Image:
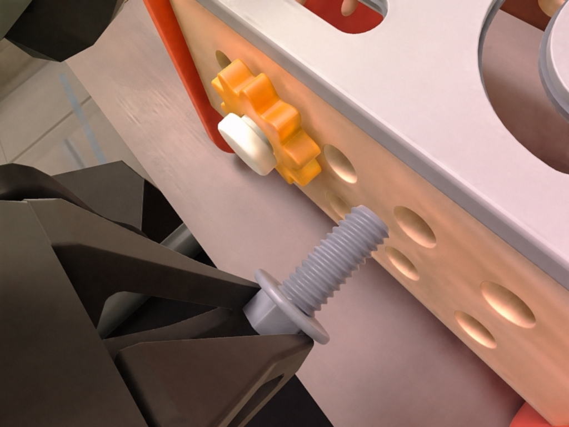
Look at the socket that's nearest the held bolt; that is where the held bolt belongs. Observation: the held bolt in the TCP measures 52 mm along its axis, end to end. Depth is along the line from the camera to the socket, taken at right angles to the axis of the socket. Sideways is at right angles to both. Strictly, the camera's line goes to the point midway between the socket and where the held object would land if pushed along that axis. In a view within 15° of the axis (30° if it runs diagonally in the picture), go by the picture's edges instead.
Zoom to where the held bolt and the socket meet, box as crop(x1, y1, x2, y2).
crop(220, 40, 510, 330)
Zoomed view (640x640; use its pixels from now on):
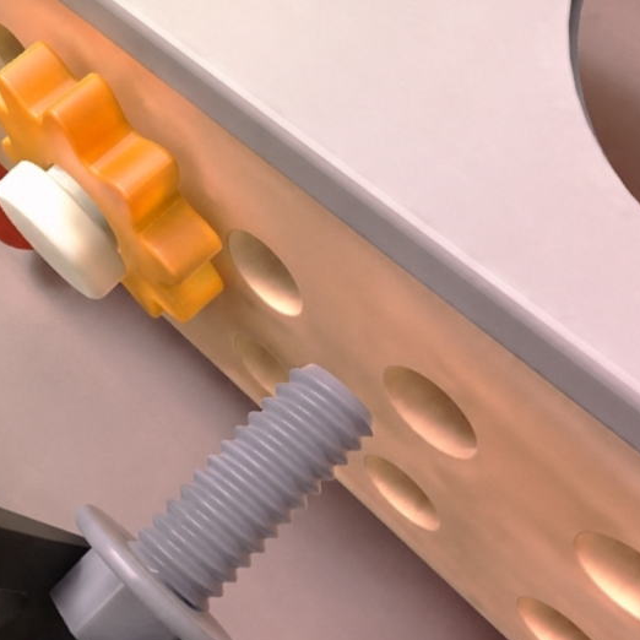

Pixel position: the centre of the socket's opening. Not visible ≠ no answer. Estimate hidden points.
(428, 411)

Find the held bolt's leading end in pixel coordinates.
(343, 394)

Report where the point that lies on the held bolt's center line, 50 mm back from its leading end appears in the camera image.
(112, 635)

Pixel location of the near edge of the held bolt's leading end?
(349, 387)

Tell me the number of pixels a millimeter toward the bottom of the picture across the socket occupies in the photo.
6.9

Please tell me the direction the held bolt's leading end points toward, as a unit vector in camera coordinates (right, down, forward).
[0.70, -0.72, 0.04]

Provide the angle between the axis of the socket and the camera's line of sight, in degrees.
66°

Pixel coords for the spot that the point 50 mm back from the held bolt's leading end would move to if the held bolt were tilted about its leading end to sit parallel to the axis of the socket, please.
(88, 617)

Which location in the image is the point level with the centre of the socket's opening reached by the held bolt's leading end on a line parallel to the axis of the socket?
(375, 366)

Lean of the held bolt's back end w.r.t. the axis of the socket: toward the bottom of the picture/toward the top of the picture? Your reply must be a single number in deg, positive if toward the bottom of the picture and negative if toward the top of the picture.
+5

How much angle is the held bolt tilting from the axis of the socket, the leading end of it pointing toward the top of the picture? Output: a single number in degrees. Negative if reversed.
+5

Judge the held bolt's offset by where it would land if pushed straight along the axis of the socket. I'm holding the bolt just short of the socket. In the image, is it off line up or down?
up

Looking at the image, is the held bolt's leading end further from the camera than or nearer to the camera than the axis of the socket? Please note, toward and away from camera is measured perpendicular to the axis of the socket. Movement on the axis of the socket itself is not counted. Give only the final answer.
Further

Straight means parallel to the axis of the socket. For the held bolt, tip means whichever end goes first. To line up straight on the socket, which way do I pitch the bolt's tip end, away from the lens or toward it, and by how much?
Away from the lens, 11°

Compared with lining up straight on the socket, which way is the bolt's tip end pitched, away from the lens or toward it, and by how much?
Toward the lens, 11°
